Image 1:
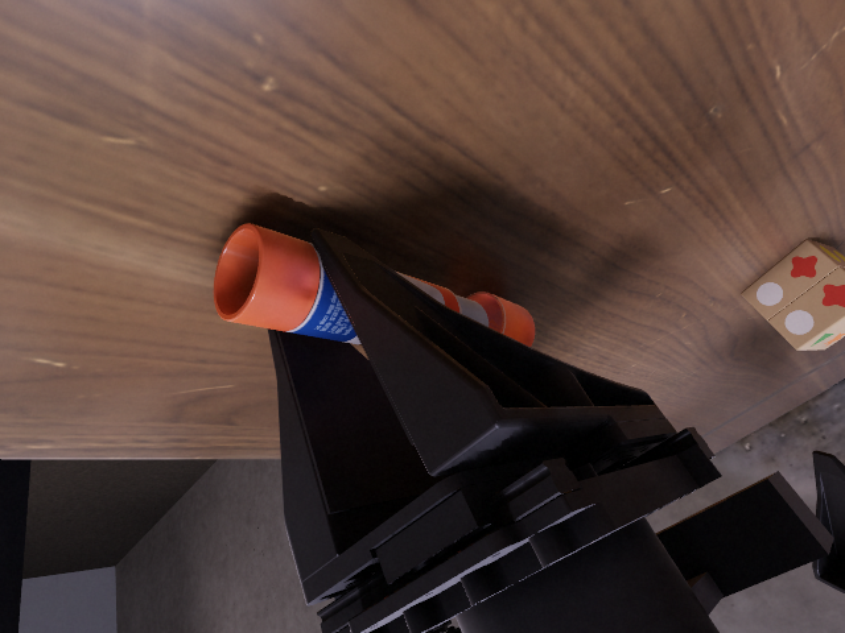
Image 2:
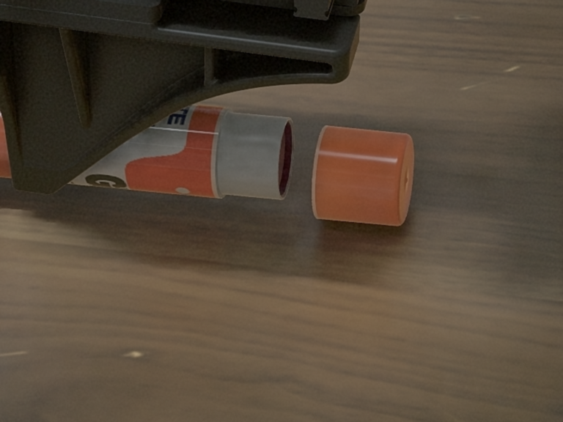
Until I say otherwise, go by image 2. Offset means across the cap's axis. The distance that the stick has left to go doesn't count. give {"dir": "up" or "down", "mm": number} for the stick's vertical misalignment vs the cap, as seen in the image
{"dir": "up", "mm": 2.9}

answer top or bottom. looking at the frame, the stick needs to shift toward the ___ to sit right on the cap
bottom

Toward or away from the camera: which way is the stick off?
Toward the camera
